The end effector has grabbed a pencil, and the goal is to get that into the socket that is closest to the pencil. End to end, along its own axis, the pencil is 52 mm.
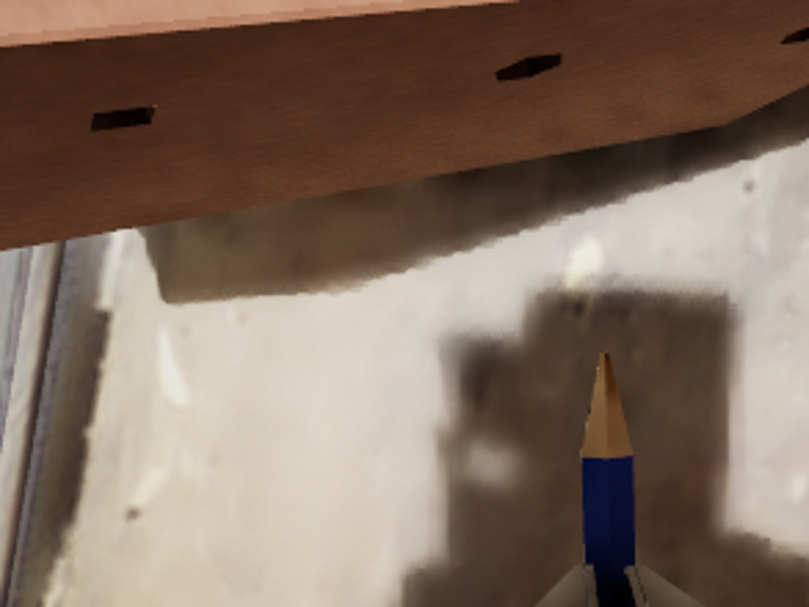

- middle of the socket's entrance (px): (528, 67)
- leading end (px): (604, 353)
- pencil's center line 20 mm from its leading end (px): (607, 500)
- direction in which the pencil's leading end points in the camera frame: [-0.03, -0.98, -0.21]
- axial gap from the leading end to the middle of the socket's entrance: 3.5 cm
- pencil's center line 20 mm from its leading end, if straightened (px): (640, 496)

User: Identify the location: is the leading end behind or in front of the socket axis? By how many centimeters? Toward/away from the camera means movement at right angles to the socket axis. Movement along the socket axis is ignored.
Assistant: behind, 1.0 cm

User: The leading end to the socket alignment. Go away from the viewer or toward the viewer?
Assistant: toward

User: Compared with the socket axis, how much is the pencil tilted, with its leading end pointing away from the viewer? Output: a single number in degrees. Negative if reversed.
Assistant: -1

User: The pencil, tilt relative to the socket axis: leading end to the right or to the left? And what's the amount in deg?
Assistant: right, 13°

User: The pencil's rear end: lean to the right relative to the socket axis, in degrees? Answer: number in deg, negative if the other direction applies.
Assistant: -13
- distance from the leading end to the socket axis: 1.0 cm
